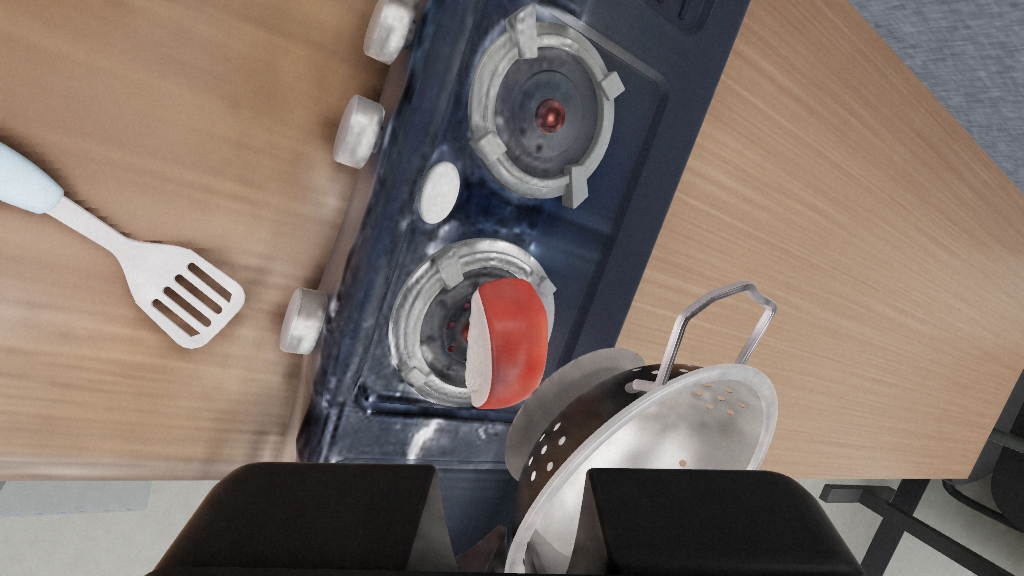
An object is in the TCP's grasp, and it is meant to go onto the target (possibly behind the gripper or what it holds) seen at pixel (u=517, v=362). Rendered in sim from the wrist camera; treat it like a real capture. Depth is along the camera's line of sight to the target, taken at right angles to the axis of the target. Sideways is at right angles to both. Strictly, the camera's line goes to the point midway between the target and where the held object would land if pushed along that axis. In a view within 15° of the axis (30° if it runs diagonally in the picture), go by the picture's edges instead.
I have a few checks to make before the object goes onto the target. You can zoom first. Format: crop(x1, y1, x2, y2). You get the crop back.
crop(430, 316, 690, 576)
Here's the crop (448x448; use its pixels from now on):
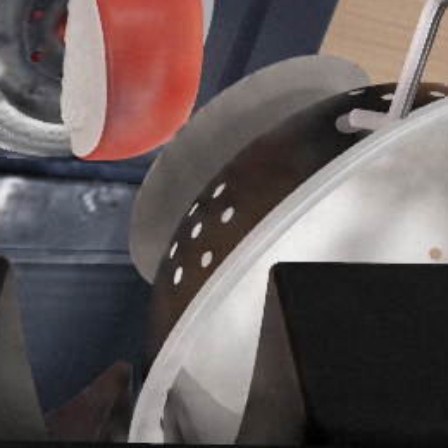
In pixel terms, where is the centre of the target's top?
(151, 80)
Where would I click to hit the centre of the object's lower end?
(259, 178)
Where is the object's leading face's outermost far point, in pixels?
(319, 225)
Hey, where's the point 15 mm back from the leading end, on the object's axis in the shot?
(304, 230)
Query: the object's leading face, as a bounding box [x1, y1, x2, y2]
[126, 53, 376, 291]
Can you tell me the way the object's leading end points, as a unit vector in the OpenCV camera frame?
[-0.47, -0.47, 0.75]
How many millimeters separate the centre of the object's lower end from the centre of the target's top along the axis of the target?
40.2 mm
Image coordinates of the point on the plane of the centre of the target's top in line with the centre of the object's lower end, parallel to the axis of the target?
(162, 94)
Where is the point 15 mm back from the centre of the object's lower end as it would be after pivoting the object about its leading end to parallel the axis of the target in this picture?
(305, 218)
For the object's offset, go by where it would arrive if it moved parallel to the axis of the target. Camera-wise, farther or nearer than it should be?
Farther
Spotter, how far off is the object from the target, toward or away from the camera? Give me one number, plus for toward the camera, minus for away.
-5.5 mm
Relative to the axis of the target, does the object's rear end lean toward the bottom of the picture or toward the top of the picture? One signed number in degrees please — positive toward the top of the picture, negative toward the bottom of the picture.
-7
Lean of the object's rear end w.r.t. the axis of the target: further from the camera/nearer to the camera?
further
